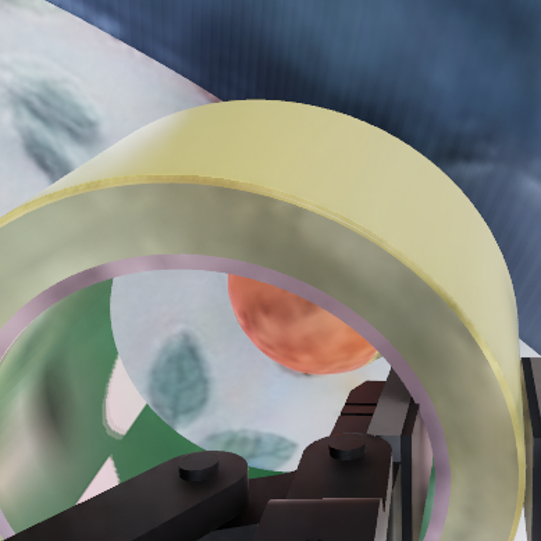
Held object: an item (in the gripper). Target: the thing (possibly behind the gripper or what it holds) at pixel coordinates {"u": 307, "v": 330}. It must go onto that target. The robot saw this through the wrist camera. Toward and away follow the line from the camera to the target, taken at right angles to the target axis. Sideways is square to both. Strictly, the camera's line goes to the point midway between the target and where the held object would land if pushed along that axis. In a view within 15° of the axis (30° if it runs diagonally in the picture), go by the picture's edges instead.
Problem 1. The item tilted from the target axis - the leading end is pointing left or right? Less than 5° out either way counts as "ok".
ok
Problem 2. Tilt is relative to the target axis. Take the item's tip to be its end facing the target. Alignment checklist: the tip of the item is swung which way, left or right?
right
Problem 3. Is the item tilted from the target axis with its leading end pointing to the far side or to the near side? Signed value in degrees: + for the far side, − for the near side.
4.8
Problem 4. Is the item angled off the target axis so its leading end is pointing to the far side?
yes
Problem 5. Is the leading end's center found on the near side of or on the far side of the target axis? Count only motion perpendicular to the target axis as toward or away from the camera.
near side
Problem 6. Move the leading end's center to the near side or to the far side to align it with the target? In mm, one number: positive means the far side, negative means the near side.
1.9
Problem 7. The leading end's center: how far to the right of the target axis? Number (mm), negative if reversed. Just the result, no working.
-5.3
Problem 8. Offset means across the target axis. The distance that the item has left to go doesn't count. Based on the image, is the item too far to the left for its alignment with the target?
Yes
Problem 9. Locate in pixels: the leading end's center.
[280, 332]
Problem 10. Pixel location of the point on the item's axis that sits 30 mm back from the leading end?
[240, 412]
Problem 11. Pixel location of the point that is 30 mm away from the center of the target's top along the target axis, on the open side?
[274, 418]
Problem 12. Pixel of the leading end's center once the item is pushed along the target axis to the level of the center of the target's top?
[287, 315]
